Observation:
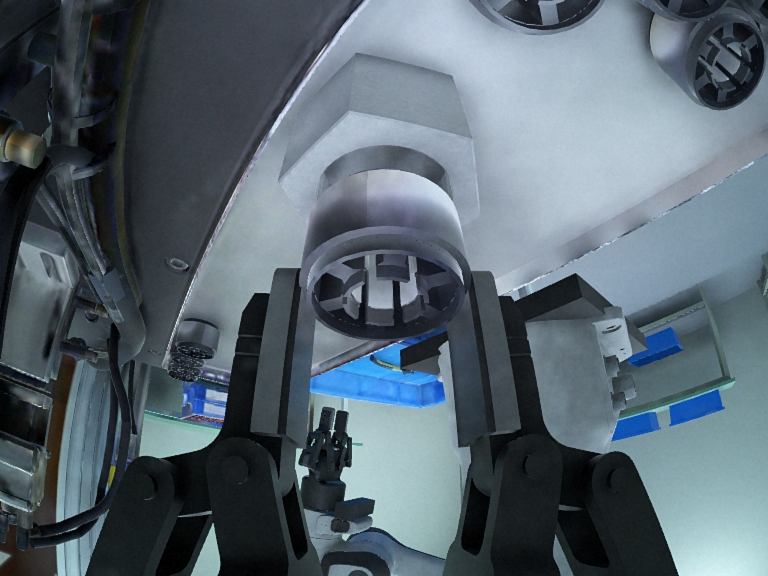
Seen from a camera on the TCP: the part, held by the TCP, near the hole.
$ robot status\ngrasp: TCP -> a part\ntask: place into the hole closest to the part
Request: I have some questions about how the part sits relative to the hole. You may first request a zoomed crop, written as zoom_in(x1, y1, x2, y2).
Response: zoom_in(250, 80, 550, 380)
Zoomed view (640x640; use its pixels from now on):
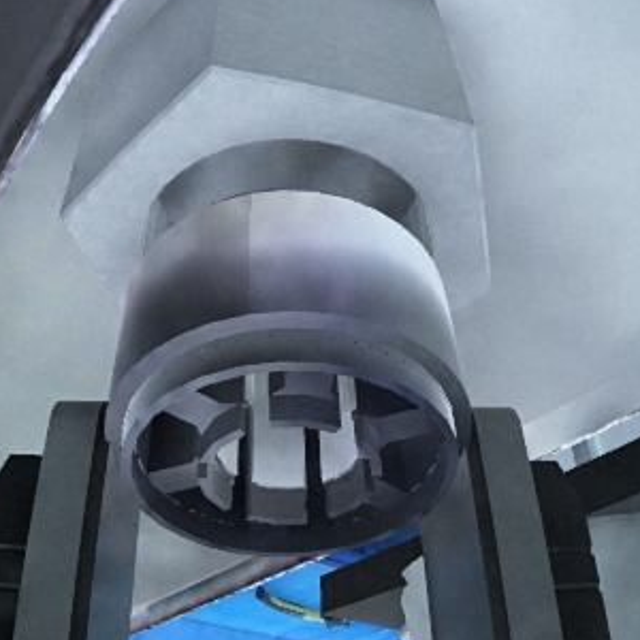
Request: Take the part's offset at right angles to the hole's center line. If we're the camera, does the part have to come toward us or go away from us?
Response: away from us
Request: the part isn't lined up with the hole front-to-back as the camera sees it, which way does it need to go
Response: back, away from the camera
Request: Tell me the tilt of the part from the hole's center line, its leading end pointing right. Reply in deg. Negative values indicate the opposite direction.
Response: -1
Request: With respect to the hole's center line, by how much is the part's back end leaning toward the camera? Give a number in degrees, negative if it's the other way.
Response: 8
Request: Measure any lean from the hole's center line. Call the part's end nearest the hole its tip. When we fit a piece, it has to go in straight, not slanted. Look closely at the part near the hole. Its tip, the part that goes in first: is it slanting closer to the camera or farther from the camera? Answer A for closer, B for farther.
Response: B
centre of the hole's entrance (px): (287, 253)
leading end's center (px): (285, 303)
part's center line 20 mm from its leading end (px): (288, 443)
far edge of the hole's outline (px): (288, 340)
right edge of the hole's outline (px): (433, 255)
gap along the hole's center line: 11.7 mm
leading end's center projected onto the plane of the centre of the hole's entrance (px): (285, 231)
